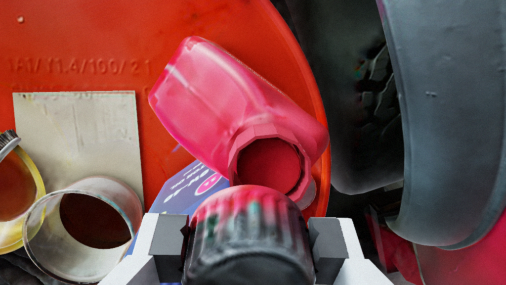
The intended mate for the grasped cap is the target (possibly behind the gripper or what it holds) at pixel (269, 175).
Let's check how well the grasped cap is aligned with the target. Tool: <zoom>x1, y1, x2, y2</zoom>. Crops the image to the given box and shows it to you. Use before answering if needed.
<zoom>90, 35, 340, 285</zoom>
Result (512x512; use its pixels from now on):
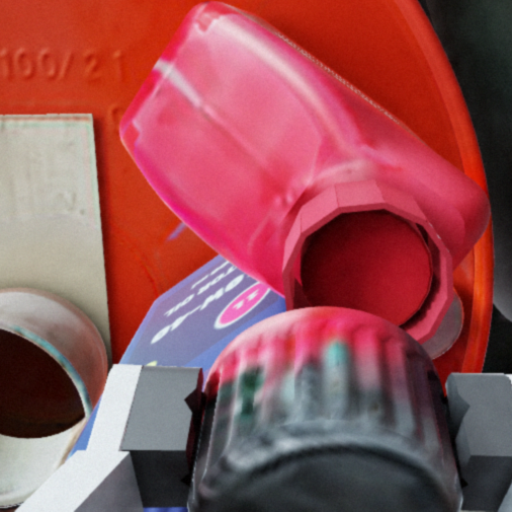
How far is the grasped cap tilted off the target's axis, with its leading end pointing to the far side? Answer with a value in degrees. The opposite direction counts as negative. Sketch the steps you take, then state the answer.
Leading end at (323, 408)
20 mm back along its center line: (325, 494)
If it were straight, that would be at (326, 478)
The difference has a component of 16.8 px to the far side
At about 5.39 px/mm, that's 16.8 / 5.39 = 3.1 mm
Its tail end leans asin(3.1 / 20) = 9° that way, so its leading end points to the near side
Final answer: -9
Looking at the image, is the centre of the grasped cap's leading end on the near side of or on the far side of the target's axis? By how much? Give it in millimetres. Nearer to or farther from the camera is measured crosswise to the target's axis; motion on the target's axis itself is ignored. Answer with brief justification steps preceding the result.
Leading end at (323, 408), target at (368, 286)
Gap along the axis ≈ 27.1 mm
Pushed straight on, it lands at (320, 341)
Its miss has a component of 48.4 px to the far side
Scale that way ≈ 4.12 px/mm
Offset = 48.4 / 4.12 = 11.7 mm
Final answer: 11.7 mm to the far side
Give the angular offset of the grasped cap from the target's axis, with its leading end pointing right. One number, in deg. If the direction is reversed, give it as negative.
2
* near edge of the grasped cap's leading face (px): (306, 307)
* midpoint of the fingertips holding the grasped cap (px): (325, 383)
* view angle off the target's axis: 22°
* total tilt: 9°
